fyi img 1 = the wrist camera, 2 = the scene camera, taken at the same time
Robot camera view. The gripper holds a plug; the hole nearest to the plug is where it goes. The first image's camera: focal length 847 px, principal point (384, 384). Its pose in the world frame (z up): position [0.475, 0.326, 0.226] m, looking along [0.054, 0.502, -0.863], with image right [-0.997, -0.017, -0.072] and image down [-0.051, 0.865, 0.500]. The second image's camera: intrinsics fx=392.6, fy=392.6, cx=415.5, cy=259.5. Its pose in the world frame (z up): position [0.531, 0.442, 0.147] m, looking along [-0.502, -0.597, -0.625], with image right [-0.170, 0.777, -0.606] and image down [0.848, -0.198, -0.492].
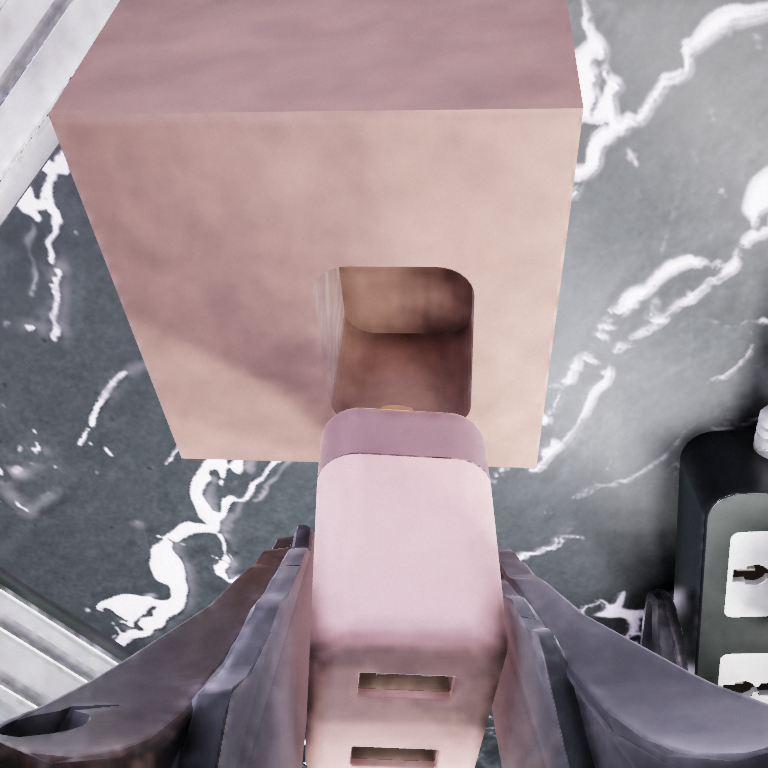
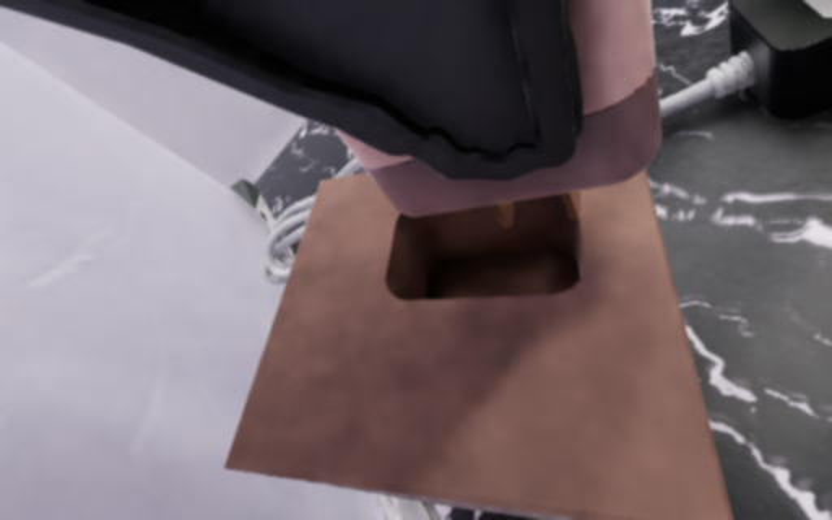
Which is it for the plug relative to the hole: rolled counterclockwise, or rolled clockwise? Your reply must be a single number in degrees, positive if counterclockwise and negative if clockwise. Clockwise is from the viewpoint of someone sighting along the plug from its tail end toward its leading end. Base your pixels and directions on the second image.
-7
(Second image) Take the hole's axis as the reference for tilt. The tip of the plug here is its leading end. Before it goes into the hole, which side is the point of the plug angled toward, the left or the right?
It's angled toward the right.
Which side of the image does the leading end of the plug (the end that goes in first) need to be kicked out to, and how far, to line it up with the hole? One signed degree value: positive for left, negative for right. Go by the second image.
9°
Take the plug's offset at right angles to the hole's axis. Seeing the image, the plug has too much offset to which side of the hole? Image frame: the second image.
The right
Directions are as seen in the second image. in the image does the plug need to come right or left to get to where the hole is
left
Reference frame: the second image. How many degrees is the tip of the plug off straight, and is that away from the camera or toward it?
7°, toward the camera
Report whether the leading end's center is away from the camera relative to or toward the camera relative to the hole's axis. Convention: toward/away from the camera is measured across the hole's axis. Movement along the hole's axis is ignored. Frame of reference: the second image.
Toward
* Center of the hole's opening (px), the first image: (396, 354)
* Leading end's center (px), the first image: (393, 432)
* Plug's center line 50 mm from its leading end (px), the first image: (398, 655)
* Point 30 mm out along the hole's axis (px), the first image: (385, 486)
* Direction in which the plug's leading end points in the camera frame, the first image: [0.00, -0.61, 0.79]
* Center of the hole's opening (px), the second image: (478, 240)
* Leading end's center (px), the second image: (541, 215)
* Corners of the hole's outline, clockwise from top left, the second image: (399, 204), (575, 180), (588, 292), (381, 301)
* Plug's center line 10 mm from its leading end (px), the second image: (526, 178)
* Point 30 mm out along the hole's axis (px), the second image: (439, 136)
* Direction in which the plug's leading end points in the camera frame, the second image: [0.49, 0.58, 0.66]
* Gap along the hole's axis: 7.5 mm
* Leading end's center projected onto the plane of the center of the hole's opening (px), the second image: (544, 237)
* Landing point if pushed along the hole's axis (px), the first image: (396, 403)
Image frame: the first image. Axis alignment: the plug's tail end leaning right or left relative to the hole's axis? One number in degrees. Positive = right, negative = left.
4
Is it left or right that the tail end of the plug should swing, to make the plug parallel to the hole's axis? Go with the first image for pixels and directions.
Left
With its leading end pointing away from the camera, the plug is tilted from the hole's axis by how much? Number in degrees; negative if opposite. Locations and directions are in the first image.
11
